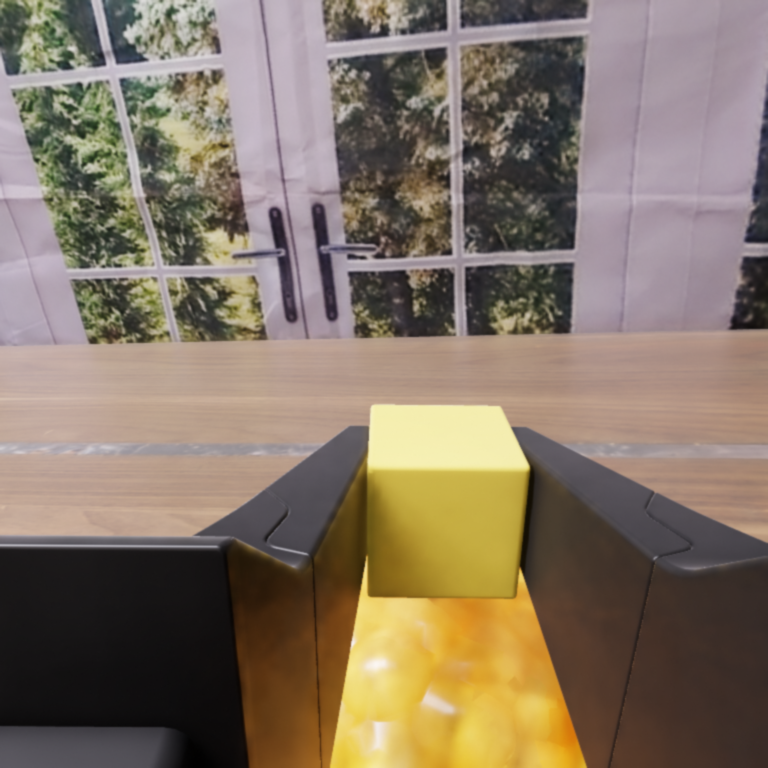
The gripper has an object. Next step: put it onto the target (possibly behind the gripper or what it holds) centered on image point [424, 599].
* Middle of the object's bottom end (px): (436, 553)
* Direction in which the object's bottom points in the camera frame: [-0.01, 0.94, 0.35]
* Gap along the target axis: 16.4 mm
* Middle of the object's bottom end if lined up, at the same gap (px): (420, 532)
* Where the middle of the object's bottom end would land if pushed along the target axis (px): (439, 623)

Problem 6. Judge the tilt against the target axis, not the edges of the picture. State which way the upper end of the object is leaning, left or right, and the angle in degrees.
Right, 5 degrees

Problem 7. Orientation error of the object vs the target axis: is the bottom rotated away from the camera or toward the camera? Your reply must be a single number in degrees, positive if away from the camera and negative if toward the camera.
-1

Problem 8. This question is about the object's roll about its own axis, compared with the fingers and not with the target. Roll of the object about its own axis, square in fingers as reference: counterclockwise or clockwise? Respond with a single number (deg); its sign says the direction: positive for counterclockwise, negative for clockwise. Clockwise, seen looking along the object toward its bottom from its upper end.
0

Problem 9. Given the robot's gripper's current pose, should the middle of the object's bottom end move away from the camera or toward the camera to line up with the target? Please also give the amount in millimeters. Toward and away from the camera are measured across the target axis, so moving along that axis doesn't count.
Away, 6.7 mm

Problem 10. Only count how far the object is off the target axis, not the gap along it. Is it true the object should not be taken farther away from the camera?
No

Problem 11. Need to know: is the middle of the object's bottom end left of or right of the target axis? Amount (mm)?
Right, 2.8 mm

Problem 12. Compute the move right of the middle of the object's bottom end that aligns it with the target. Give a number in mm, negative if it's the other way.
-2.8
